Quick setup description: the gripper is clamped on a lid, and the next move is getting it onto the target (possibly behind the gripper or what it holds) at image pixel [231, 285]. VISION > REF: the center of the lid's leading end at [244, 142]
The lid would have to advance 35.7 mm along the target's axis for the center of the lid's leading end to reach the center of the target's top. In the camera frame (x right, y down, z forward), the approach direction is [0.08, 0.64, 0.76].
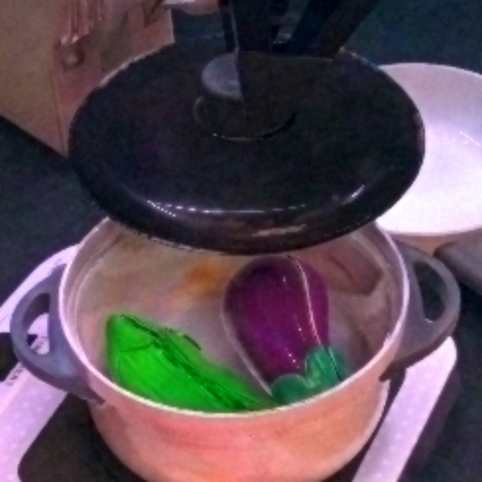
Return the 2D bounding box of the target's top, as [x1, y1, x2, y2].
[59, 175, 408, 416]
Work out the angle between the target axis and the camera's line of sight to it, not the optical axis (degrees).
47 degrees
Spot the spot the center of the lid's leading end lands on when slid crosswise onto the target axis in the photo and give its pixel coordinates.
[227, 201]
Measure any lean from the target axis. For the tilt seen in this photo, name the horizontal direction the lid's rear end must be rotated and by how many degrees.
Left, 2°
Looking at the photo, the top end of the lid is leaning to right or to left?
right
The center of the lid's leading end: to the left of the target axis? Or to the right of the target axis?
Right
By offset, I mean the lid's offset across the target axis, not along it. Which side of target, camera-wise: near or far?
Far.
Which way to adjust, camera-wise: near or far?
Near.
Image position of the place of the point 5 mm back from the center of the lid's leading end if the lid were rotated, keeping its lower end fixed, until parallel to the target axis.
[244, 129]
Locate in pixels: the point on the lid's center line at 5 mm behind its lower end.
[244, 129]
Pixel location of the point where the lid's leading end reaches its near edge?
[251, 257]
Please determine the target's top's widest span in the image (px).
351 px
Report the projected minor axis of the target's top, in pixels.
239 px
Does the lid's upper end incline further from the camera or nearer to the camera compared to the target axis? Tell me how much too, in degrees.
Further, 1 degree
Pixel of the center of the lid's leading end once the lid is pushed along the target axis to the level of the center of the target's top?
[248, 227]
